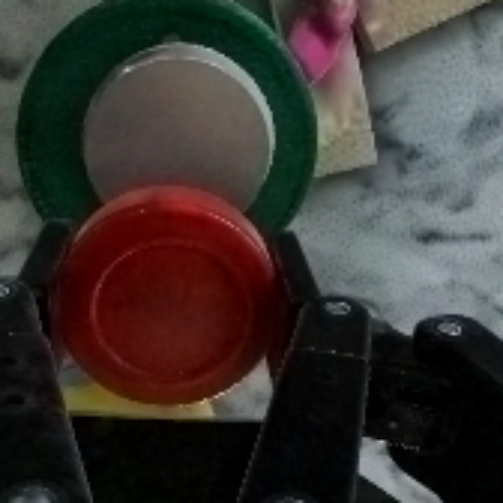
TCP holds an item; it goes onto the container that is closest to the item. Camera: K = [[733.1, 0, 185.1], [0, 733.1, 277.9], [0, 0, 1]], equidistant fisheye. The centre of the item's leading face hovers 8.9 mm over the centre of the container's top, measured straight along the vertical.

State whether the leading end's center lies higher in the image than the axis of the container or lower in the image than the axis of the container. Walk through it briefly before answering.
Leading end at [168, 285], container at [177, 151]
Gap along the axis ≈ 8.9 mm
Pushed straight on, it lands at [169, 272]
Its miss has a component of 122.0 px toward the bottom of the picture
Scale that way ≈ 4.51 px/mm
Offset = 122.0 / 4.51 = 27.1 mm
=> Lower
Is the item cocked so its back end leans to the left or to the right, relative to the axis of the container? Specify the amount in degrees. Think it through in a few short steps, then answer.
Leading end at [168, 285]
10 mm back along its center line: [167, 306]
If it were straight, that would be at [167, 302]
The difference has a component of 0.0 px to the left
At about 5.08 px/mm, that's 0.0 / 5.08 = 0.0 mm
Its back end leans asin(0.0 / 10) = 0° that way
=> 0 deg
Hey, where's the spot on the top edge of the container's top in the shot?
[177, 56]
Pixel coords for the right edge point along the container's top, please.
[271, 151]
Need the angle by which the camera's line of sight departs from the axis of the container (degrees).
8
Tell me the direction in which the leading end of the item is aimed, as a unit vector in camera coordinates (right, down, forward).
[0.00, -0.39, 0.92]
